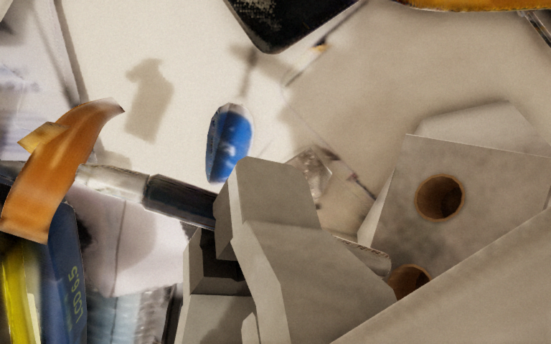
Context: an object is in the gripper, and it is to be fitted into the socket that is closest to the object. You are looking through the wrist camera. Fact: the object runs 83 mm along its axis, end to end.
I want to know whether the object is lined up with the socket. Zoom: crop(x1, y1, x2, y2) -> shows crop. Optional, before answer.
crop(340, 190, 480, 330)
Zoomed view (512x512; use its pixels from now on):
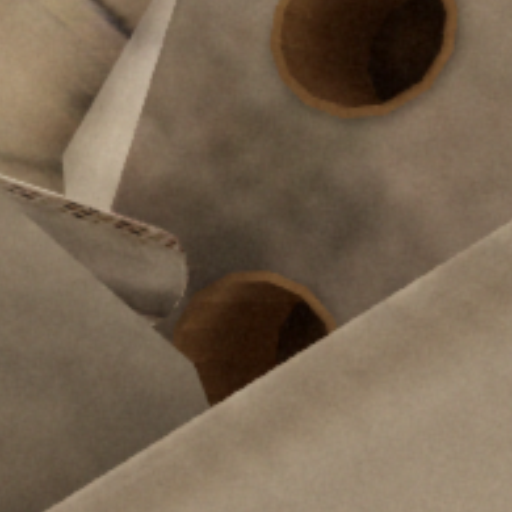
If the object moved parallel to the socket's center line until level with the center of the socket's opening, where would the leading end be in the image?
(203, 283)
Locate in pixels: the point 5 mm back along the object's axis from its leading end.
(111, 265)
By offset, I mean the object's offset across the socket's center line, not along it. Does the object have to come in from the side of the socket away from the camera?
Yes
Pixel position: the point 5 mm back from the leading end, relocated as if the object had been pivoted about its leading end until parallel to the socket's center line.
(130, 280)
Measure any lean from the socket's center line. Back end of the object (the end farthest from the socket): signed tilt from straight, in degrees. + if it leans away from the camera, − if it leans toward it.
22°
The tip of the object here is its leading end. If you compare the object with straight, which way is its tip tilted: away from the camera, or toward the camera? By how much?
Toward the camera, 22 degrees
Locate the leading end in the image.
(164, 281)
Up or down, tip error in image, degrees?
Down 14°
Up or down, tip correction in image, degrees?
Up 14°
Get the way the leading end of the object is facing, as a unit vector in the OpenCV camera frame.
[0.90, 0.33, 0.30]
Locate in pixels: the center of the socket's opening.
(253, 360)
